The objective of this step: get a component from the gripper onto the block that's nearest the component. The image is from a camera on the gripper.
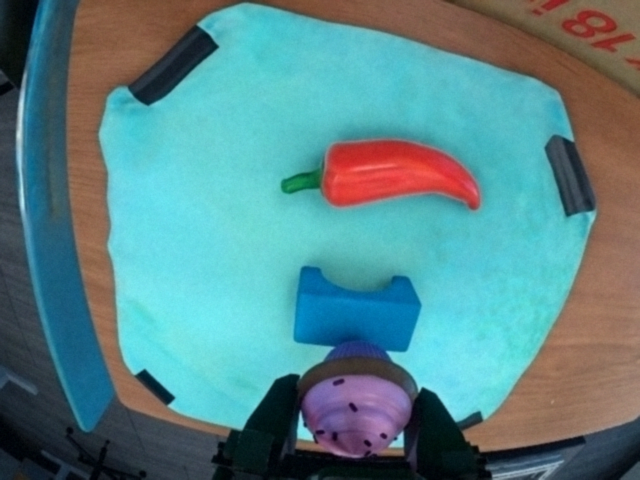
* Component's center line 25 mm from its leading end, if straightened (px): (361, 403)
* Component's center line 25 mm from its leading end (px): (356, 403)
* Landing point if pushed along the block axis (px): (356, 350)
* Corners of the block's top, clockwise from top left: (299, 294), (423, 305), (407, 353), (294, 344)

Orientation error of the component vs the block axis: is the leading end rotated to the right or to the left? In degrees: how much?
4.3° right
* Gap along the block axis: 9.7 mm
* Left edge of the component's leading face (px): (325, 364)
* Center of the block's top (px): (357, 326)
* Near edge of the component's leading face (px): (355, 338)

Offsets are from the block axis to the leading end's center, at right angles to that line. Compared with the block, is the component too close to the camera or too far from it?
Too far
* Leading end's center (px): (357, 363)
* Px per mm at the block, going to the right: 2.1
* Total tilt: 4.3°
